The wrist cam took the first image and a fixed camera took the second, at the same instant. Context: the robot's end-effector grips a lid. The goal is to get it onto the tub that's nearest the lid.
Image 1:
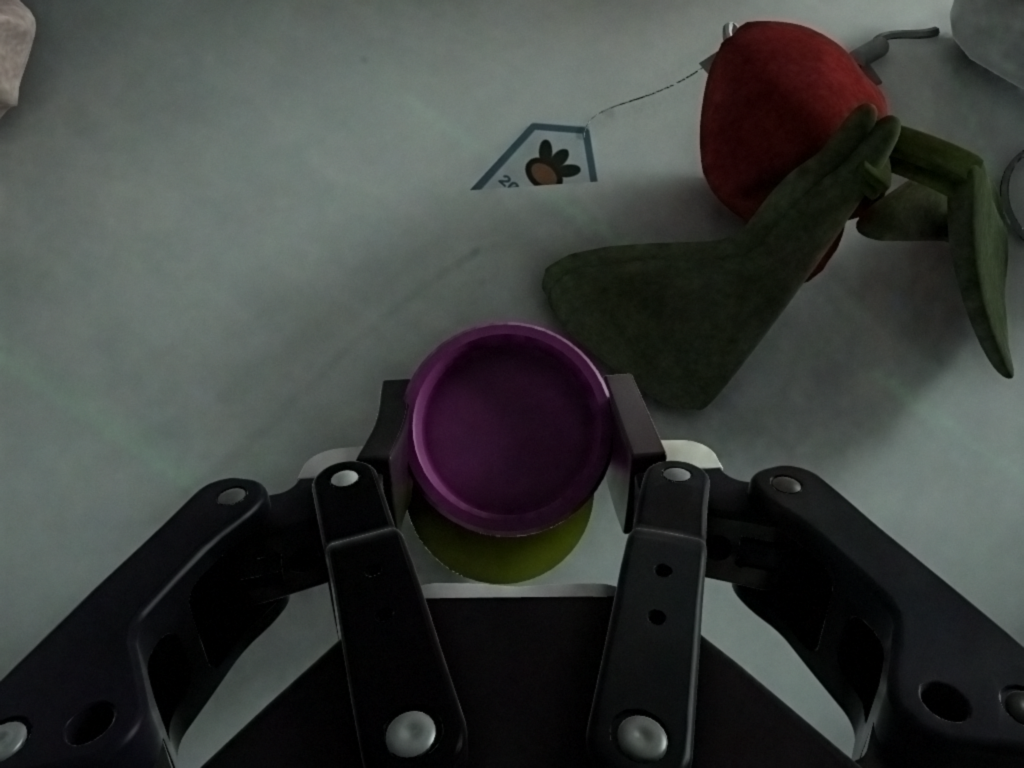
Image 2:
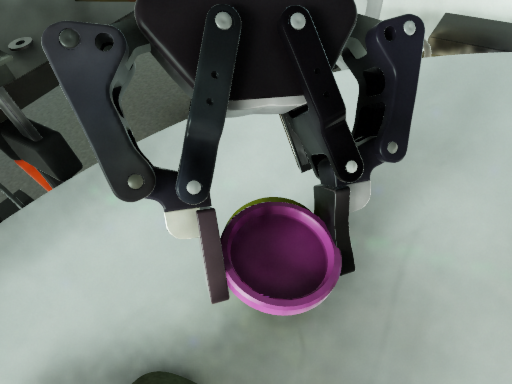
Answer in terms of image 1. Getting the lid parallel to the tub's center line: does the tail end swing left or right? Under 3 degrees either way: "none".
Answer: right
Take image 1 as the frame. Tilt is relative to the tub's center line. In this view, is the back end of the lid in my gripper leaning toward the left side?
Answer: Yes
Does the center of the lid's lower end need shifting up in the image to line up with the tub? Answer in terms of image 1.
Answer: no
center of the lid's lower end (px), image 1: (507,429)
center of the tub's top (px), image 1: (501,483)
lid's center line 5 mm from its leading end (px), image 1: (508,424)
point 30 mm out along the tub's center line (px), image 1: (527,465)
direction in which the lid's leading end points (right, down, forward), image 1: [-0.02, 0.25, 0.97]
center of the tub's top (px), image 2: (272,237)
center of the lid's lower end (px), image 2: (278,255)
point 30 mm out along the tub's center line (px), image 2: (269,197)
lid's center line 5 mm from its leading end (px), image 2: (280,249)
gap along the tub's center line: 5.2 mm
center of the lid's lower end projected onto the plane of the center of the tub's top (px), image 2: (278,261)
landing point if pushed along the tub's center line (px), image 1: (504,433)
